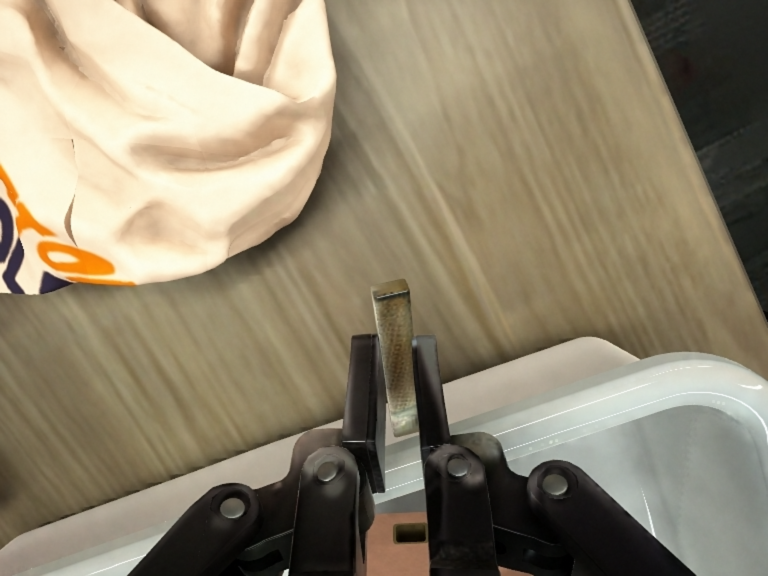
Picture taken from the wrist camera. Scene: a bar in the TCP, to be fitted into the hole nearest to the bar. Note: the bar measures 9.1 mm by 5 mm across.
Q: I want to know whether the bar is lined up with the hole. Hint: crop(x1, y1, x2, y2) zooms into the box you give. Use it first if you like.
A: crop(200, 270, 490, 560)
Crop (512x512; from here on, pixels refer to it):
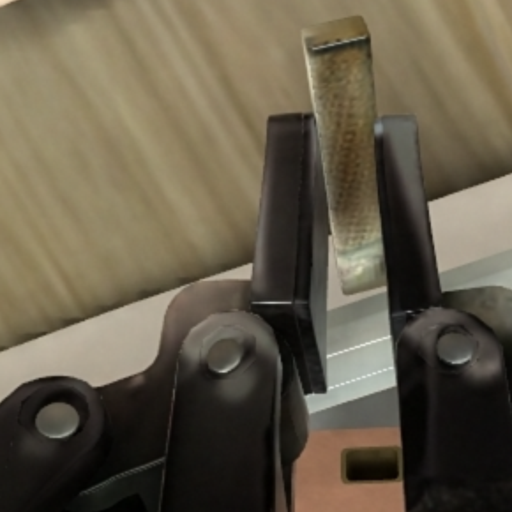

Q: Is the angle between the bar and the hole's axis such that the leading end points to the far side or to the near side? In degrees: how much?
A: far side, 8 degrees

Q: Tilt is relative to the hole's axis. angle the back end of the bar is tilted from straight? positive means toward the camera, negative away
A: +8°

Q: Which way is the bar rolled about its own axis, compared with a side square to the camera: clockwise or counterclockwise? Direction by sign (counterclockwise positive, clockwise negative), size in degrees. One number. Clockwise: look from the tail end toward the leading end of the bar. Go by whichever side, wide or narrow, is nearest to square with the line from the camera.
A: 9

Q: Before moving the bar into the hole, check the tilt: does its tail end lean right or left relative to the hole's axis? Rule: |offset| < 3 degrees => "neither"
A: neither

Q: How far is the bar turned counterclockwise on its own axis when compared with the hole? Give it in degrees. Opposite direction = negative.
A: 13

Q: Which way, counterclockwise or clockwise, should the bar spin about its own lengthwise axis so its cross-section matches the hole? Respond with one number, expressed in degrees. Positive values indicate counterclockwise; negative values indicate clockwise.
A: -13

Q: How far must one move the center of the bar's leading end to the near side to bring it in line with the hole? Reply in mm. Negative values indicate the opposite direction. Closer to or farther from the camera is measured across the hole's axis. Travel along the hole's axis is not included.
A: -2.4

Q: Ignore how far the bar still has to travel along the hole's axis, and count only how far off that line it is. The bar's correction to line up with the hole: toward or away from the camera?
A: Away

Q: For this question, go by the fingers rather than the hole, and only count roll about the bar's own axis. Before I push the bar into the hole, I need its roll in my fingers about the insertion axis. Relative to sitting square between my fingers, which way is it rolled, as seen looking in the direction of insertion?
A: Counterclockwise
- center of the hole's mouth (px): [372, 464]
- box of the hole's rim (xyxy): [345, 448, 399, 481]
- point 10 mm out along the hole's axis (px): [369, 437]
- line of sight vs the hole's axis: 32 degrees
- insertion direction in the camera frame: [0.08, 0.83, 0.55]
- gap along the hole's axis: 60.1 mm
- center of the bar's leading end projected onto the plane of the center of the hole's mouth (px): [381, 474]
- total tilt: 8 degrees
